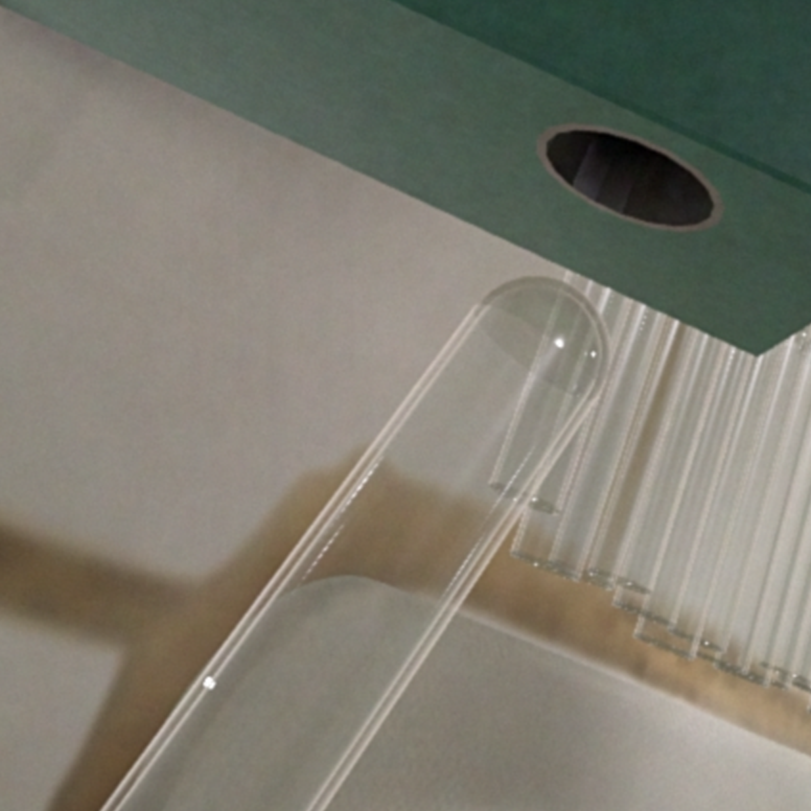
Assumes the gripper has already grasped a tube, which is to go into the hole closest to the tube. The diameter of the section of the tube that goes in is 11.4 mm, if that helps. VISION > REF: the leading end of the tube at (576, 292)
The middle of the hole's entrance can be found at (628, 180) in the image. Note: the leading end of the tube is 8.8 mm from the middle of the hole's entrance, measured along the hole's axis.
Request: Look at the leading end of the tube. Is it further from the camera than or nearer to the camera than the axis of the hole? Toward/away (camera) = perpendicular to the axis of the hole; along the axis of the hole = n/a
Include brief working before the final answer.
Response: Leading end at (576, 292), hole at (628, 180)
Gap along the axis ≈ 8.8 mm
Pushed straight in, it lands at (617, 195)
Its miss has a component of 18.1 px further from the camera
Scale that way ≈ 5.11 px/mm
Offset = 18.1 / 5.11 = 3.5 mm
Answer: further
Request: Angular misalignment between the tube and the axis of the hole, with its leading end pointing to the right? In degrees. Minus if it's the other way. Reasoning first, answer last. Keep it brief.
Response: Leading end at (576, 292)
30 mm back along its center line: (329, 645)
If it were straight, that would be at (410, 695)
The difference has a component of 94.1 px to the left
At about 15.1 px/mm, that's 94.1 / 15.1 = 6.2 mm
Its rear end leans asin(6.2 / 30) = 12° that way, so its leading end points to the right
Answer: 12
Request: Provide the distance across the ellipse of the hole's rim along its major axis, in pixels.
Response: 180
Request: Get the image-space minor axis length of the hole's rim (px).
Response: 72
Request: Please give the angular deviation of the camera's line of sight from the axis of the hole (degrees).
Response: 66
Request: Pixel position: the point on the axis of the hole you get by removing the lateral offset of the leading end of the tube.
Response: (586, 280)
